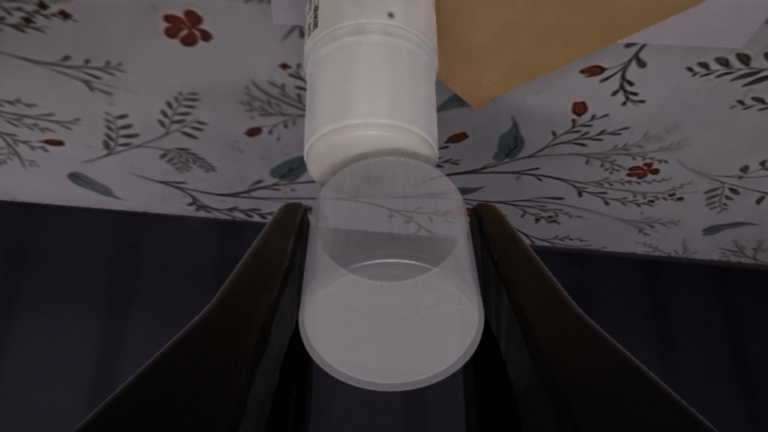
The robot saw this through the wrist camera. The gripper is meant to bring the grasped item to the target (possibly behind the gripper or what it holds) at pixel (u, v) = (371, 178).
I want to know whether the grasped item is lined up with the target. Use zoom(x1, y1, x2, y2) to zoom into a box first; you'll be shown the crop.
zoom(250, 70, 590, 410)
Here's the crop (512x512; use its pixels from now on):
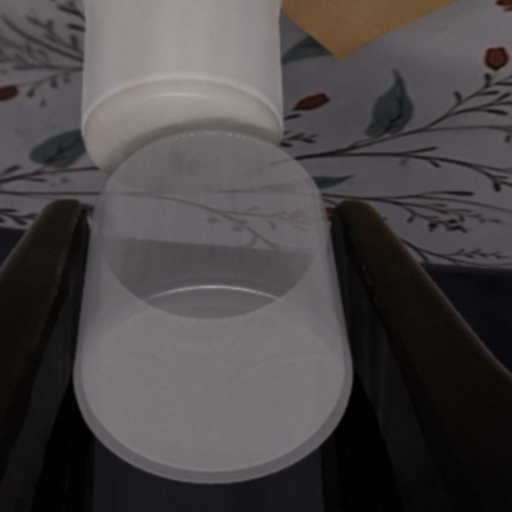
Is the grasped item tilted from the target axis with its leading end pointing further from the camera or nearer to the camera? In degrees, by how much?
29 degrees further
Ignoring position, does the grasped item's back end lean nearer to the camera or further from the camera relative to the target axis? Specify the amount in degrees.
29 degrees nearer
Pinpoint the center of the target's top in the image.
[182, 163]
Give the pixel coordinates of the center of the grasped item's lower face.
[209, 232]
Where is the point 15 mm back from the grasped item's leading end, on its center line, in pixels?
[211, 319]
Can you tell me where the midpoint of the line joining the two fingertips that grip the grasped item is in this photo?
[209, 256]
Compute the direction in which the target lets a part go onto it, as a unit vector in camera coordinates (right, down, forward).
[-0.01, -0.89, 0.45]
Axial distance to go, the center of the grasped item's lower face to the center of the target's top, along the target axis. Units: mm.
8.6 mm
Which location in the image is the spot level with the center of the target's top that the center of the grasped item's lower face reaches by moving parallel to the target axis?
[208, 164]
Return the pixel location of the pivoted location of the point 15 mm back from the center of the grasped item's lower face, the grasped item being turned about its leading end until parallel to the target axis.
[211, 362]
